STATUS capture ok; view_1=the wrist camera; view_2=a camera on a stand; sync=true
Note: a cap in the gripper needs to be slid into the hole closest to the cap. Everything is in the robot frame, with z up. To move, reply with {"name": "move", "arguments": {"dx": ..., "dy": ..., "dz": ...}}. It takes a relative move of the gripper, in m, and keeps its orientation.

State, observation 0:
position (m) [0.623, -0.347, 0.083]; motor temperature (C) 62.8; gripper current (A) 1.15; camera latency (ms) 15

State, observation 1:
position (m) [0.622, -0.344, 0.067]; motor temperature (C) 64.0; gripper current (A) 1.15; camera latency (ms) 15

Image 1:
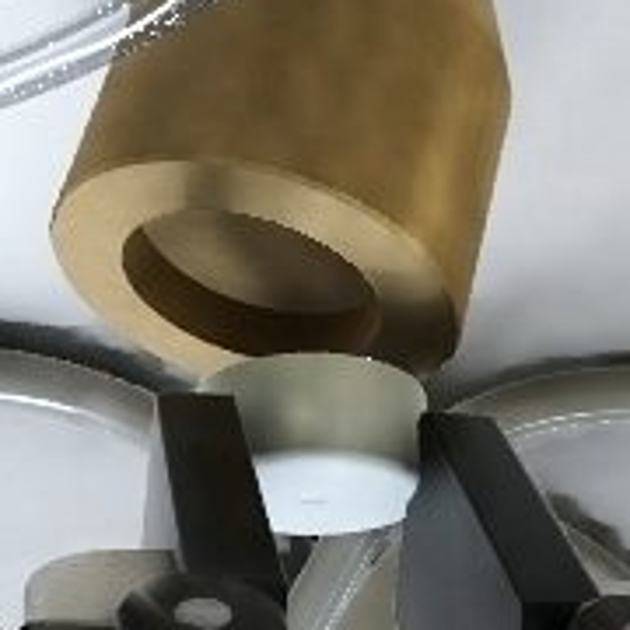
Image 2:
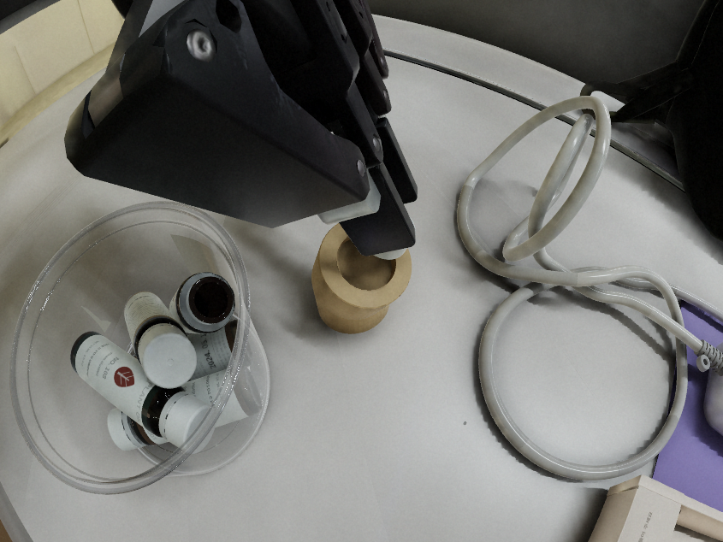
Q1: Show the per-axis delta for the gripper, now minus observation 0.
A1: [-0.001, 0.003, -0.016]
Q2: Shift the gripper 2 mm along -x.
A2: {"name": "move", "arguments": {"dx": -0.002, "dy": 0.000, "dz": 0.000}}
